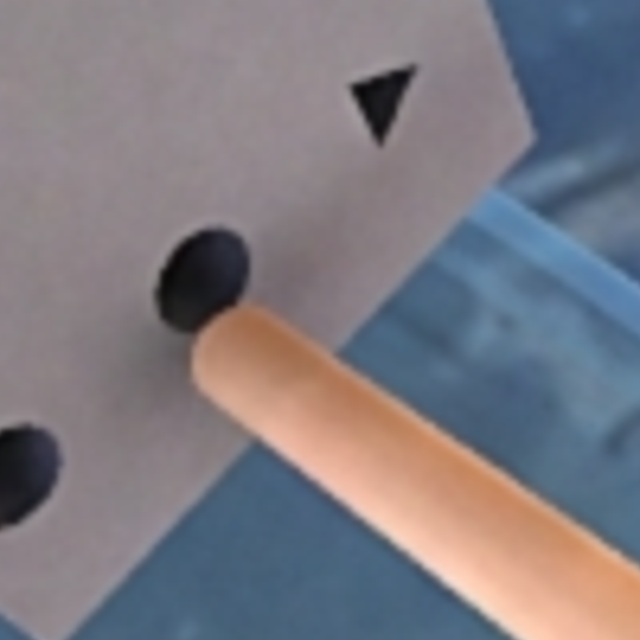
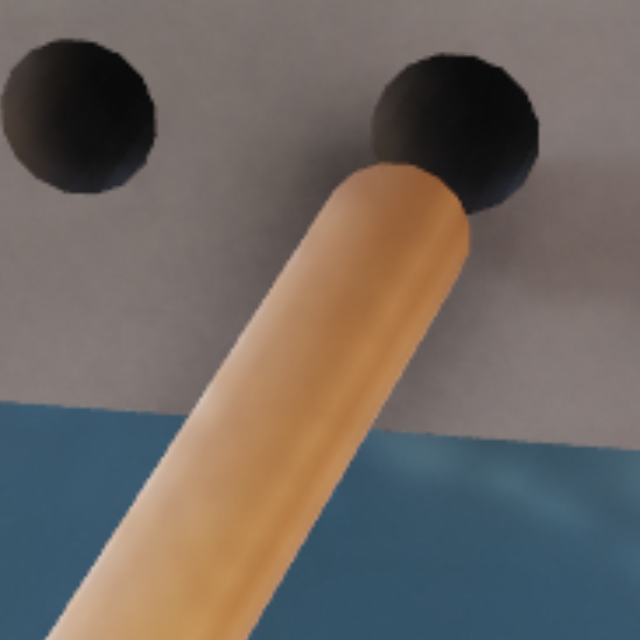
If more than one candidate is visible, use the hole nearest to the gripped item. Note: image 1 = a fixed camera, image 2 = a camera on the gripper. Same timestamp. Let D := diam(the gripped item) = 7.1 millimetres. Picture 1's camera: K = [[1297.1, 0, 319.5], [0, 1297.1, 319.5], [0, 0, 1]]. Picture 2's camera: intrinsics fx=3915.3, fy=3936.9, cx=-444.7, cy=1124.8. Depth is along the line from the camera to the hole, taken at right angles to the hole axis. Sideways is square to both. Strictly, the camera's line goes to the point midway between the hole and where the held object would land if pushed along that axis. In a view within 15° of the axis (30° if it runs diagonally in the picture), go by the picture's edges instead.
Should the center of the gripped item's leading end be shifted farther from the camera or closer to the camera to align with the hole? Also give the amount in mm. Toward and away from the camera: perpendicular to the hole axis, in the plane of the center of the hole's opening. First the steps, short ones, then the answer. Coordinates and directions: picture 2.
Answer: Picture 2: leading end at (398, 229), hole at (454, 135)
Picture 1: leading end at (229, 347), hole at (204, 280)
Let g be the gap along the axis, d the offset away from picture 2's camera, and s the offset to the right in picture 2
s ≈ 0.0 mm
In picture 2 it looks 5.0 mm out along the axis: 0.44 g + 0.9 d = 5.0
In picture 1 it looks 4.1 mm out along the axis: 0.7 g + 0.52 d + 0.49 s = 4.1
Solving: g = 2.7 mm, d = 4.2 mm
Answer: 4.2 mm closer
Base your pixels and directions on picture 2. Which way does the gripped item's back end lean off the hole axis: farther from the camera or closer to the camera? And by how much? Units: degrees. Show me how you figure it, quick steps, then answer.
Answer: If it were straight, the gripped item would be seen about 28° from end-on
It's seen about 28° from end-on
Its back end leans 28 - 28 = 0°
Answer: 0°
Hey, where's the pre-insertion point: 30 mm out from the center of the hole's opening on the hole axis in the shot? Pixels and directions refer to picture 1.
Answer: (527, 496)
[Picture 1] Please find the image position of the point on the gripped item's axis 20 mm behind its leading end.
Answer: (427, 493)
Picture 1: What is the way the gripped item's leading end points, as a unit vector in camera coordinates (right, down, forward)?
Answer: [-0.64, -0.42, 0.64]
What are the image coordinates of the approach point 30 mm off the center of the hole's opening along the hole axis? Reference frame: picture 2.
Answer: (286, 420)
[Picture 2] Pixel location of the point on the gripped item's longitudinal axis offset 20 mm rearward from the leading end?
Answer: (281, 420)
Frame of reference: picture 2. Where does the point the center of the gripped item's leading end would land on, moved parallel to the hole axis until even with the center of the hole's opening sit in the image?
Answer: (412, 205)
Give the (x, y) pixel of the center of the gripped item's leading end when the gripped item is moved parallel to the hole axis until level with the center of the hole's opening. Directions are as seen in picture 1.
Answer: (206, 331)
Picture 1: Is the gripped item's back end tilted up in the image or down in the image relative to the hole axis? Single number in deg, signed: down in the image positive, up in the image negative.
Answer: 1
